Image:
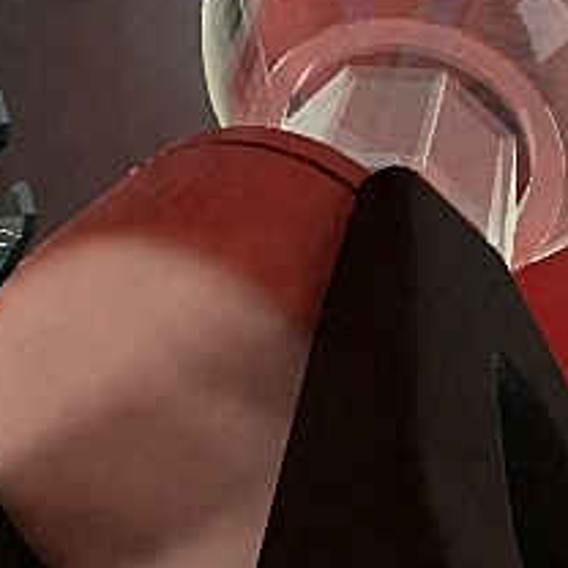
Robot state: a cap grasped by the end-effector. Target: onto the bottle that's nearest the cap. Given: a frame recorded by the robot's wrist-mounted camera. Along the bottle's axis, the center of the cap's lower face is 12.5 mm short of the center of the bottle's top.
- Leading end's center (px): (265, 309)
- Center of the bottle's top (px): (371, 269)
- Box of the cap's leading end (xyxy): [95, 126, 452, 486]
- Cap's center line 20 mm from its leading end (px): (158, 440)
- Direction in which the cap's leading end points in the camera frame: [0.34, -0.17, 0.92]
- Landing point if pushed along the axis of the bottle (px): (298, 225)

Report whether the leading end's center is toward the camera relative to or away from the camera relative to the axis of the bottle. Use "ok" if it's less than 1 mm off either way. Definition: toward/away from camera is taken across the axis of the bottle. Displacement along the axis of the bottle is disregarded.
Toward

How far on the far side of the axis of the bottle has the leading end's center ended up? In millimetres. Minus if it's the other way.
-1.7

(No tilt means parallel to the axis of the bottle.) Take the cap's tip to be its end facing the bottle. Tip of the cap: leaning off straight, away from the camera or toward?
Away

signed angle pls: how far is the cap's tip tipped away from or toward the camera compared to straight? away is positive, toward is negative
+7°
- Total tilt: 11°
